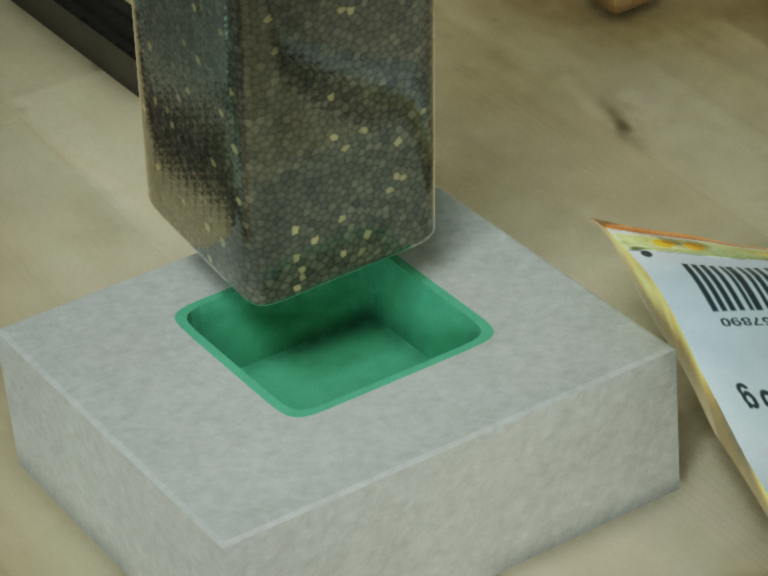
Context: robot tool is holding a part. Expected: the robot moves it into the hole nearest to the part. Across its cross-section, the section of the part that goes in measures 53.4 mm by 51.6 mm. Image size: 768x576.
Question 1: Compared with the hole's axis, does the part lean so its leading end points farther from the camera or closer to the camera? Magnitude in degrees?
Farther, 7 degrees

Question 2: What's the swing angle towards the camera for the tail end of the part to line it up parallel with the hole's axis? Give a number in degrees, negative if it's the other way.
-7

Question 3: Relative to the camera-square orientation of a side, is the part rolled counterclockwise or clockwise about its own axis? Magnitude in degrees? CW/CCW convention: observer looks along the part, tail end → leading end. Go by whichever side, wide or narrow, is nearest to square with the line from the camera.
Counterclockwise, 30 degrees

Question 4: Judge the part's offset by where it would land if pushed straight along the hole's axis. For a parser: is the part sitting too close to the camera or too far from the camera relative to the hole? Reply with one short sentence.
It is too far from the camera.

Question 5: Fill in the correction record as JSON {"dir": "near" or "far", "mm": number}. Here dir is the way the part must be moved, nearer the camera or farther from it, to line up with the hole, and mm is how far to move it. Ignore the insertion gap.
{"dir": "near", "mm": 20.6}

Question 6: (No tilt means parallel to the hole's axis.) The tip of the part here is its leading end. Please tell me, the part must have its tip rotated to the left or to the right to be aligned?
To the right.

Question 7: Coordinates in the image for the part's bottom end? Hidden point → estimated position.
[290, 220]

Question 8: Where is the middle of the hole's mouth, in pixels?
[331, 323]

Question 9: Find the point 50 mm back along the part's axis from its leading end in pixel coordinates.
[282, 42]

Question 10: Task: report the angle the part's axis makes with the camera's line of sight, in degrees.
53 degrees

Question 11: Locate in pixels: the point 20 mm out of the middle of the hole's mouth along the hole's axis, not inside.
[324, 250]

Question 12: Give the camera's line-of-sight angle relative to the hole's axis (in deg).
58 degrees

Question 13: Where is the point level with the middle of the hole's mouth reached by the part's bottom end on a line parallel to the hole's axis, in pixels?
[297, 281]
